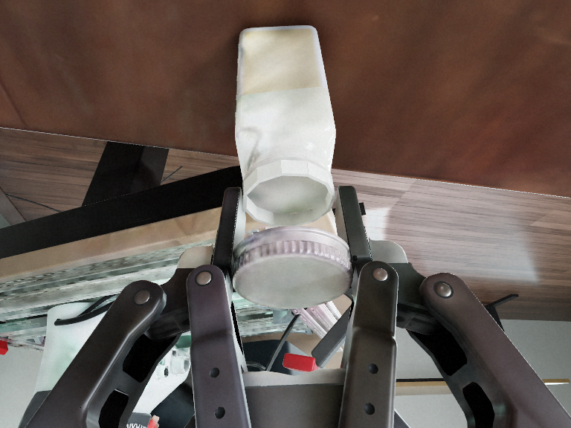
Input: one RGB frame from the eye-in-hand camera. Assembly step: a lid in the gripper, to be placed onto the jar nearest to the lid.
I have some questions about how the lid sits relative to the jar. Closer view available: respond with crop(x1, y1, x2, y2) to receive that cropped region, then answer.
crop(230, 170, 400, 340)
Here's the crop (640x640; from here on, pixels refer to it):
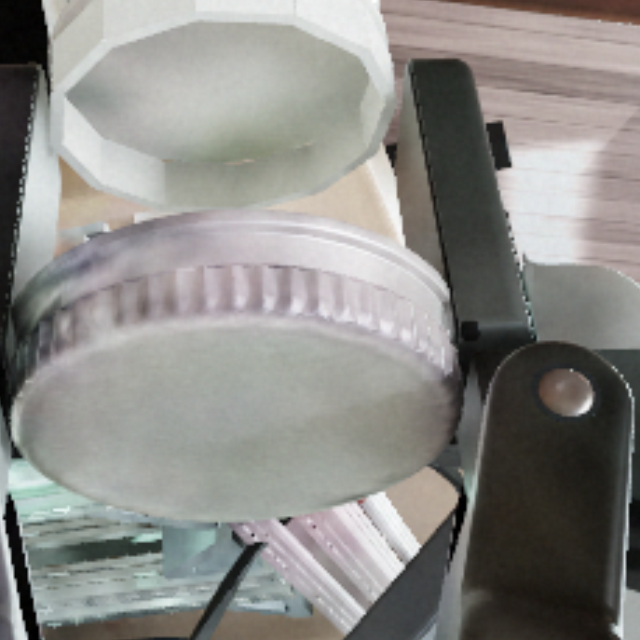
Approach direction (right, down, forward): [-0.04, -0.83, 0.55]
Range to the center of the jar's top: 13.5 cm
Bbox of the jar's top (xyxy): [48, 10, 394, 214]
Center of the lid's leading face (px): (231, 340)
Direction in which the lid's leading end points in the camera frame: [-0.03, -0.78, 0.63]
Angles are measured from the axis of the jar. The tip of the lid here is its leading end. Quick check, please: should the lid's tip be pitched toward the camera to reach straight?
Yes
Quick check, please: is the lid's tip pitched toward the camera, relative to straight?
No
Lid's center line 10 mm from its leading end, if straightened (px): (236, 436)
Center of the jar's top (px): (222, 124)
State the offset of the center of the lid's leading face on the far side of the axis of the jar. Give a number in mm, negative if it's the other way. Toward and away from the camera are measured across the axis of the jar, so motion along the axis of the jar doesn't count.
0
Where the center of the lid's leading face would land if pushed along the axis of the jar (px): (219, 125)
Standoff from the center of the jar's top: 26 mm
